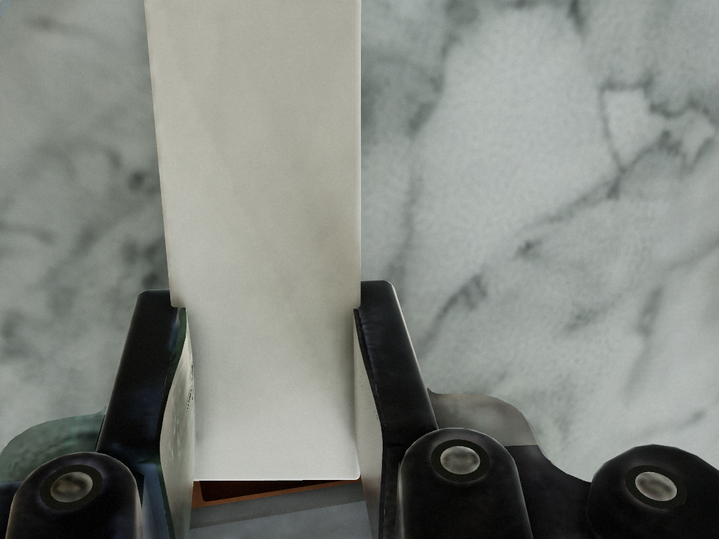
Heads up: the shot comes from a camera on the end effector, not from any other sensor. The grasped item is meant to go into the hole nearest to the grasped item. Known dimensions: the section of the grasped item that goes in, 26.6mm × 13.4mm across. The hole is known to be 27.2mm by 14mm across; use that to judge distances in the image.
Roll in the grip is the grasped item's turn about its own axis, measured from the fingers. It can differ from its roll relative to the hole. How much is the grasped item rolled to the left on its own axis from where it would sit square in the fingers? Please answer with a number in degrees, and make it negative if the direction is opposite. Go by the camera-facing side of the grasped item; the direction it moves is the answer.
6
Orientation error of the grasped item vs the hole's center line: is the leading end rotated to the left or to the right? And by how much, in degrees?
Right, 1°
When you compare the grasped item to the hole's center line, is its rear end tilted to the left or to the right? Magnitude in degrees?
Left, 1°
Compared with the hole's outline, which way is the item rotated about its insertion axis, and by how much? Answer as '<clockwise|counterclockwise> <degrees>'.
clockwise 15
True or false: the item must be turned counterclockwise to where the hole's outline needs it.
True
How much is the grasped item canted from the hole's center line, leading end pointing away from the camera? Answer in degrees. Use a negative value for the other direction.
1
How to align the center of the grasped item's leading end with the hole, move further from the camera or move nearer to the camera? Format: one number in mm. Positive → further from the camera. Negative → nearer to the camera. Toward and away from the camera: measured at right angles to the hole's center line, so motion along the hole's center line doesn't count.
12.6
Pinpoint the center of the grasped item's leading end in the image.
(276, 457)
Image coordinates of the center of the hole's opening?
(276, 467)
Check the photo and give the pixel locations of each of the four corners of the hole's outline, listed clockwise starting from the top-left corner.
(195, 456), (340, 436), (360, 477), (203, 502)
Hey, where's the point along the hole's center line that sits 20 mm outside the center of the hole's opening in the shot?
(273, 366)
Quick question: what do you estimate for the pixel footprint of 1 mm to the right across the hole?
5.7
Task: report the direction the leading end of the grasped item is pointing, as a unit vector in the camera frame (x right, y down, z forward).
[0.00, 0.93, 0.36]
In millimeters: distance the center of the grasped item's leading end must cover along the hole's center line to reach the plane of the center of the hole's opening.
10.1 mm
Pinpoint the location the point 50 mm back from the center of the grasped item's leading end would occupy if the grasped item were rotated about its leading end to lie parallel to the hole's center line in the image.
(268, 148)
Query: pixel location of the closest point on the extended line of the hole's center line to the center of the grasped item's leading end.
(275, 417)
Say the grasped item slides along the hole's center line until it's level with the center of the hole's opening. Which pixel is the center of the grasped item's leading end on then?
(278, 510)
